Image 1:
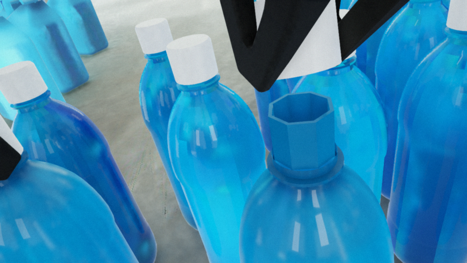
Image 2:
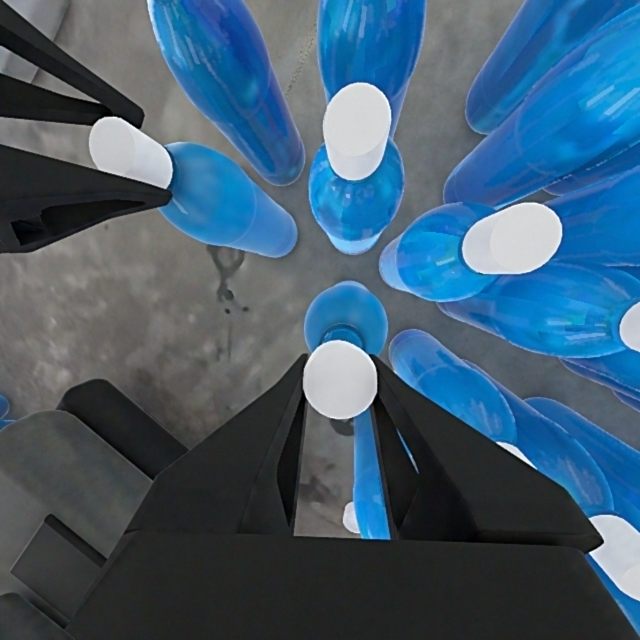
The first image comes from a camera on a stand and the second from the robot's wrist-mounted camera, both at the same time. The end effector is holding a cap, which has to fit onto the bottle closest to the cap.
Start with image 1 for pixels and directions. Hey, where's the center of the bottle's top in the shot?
[299, 106]
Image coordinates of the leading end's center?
[295, 69]
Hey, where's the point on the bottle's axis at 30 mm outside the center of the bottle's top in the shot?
[293, 27]
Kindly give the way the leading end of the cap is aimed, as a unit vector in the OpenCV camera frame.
[0.21, 0.93, 0.30]
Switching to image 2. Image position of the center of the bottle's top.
[340, 360]
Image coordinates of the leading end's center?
[337, 370]
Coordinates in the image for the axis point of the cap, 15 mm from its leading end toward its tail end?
[339, 377]
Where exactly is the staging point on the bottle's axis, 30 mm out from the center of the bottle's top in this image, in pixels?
[336, 384]
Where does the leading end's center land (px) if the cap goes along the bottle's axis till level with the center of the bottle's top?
[339, 359]
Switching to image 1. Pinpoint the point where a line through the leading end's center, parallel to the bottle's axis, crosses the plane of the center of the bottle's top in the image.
[298, 107]
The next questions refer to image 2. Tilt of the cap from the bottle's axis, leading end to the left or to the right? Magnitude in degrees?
4° left
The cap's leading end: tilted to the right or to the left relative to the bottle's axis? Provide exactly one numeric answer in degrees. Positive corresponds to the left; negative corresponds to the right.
+4
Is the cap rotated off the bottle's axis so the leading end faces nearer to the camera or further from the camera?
further
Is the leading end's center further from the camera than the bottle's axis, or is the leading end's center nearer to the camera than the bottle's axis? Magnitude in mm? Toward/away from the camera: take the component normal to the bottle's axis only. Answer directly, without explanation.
0.1 mm nearer
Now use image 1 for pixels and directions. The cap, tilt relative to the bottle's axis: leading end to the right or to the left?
right
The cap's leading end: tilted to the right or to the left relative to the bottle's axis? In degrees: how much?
4° right
